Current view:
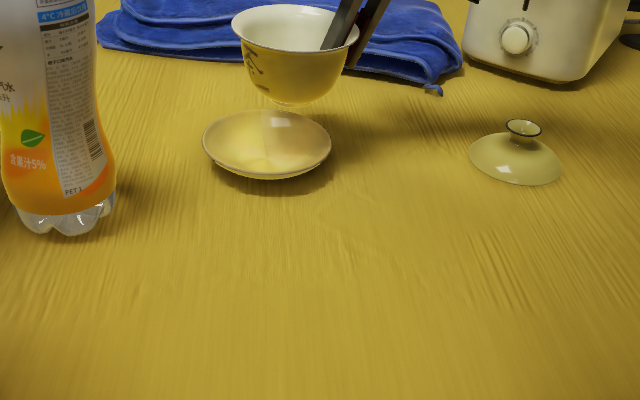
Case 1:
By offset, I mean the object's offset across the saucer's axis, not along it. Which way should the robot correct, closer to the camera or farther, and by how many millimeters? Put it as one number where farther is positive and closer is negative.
-21.9 mm

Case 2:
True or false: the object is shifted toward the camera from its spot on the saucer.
False

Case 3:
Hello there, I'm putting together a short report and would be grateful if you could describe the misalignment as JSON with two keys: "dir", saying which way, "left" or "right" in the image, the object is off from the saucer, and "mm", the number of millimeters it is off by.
{"dir": "right", "mm": 16.8}

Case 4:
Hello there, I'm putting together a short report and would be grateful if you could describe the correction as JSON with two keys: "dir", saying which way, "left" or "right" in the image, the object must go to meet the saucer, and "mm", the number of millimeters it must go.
{"dir": "left", "mm": 16.8}
